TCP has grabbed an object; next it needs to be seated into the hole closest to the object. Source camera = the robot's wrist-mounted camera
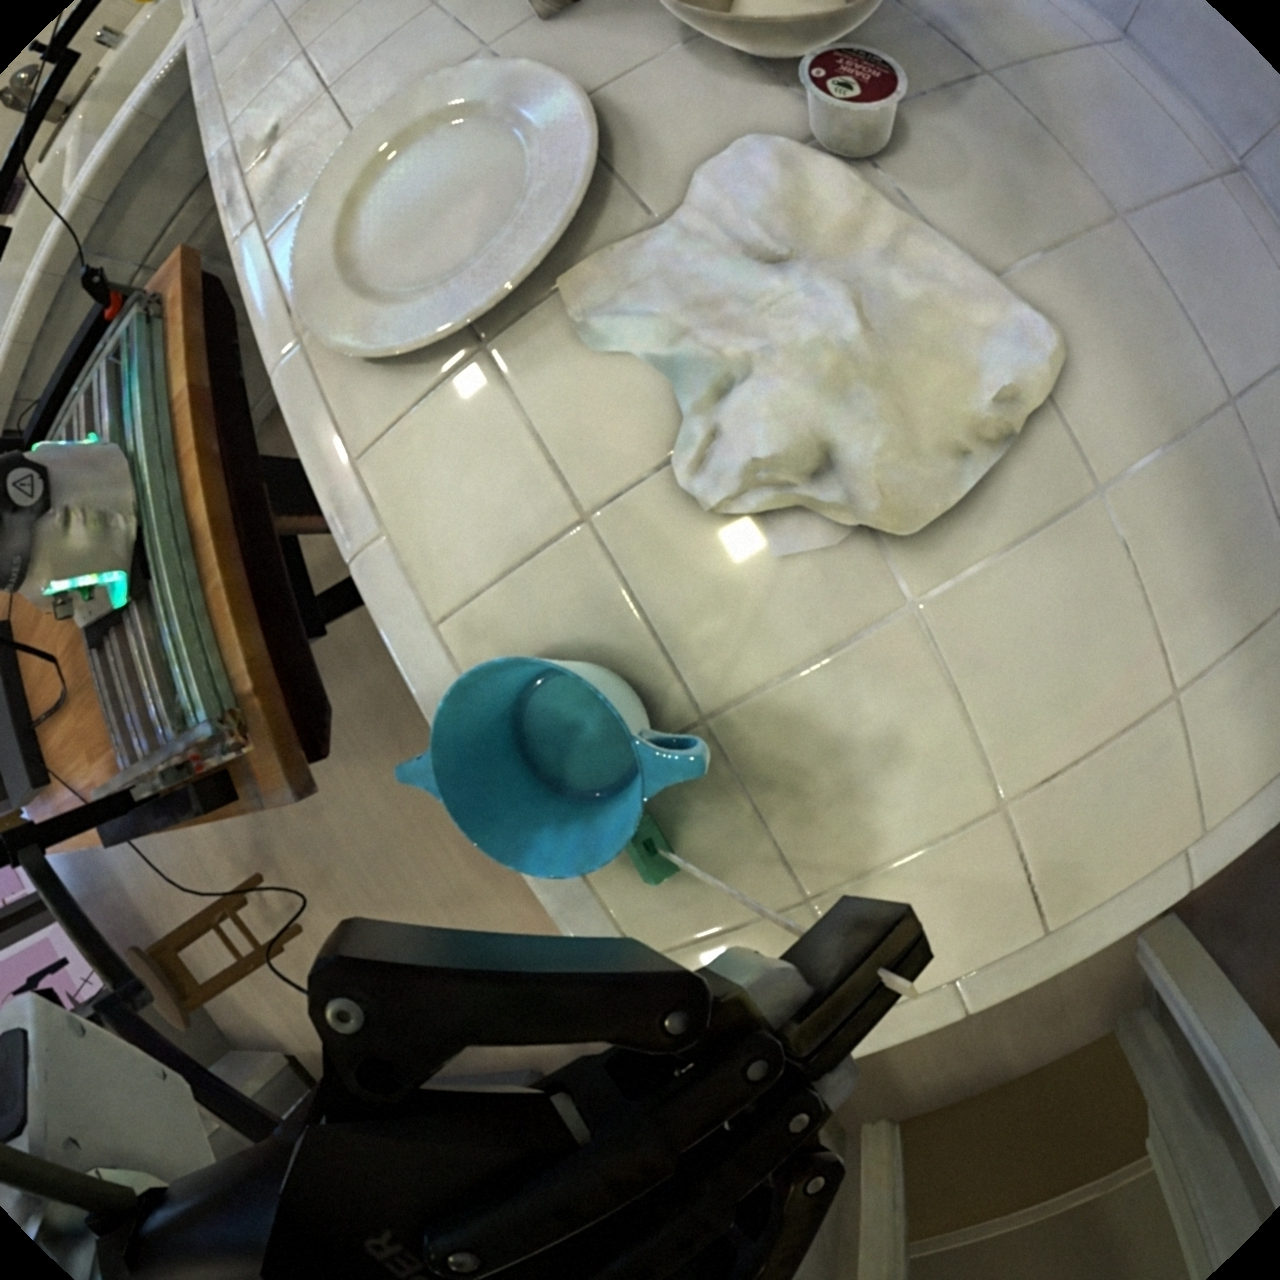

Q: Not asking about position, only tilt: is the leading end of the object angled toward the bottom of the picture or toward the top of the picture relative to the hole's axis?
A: Up

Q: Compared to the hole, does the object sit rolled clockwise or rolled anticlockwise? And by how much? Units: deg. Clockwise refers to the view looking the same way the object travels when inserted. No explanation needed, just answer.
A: 7 degrees anticlockwise

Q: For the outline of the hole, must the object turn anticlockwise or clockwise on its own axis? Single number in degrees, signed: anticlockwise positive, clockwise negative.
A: -7

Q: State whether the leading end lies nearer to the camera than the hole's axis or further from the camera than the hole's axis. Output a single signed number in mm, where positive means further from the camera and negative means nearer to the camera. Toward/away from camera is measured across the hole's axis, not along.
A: 2

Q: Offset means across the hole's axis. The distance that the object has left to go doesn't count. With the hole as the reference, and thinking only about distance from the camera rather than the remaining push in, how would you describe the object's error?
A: Further from the camera than the target

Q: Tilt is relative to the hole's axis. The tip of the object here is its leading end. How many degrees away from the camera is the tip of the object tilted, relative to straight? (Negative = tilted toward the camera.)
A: 5°

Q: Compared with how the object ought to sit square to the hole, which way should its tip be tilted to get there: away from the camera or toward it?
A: Toward it
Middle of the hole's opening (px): (650, 847)
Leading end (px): (658, 849)
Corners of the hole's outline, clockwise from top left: (641, 841), (650, 836), (659, 852), (650, 858)
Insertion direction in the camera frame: [-0.32, 0.28, 0.91]
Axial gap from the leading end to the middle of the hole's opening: 5 mm
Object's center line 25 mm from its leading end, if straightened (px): (679, 852)
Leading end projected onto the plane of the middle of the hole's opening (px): (653, 848)
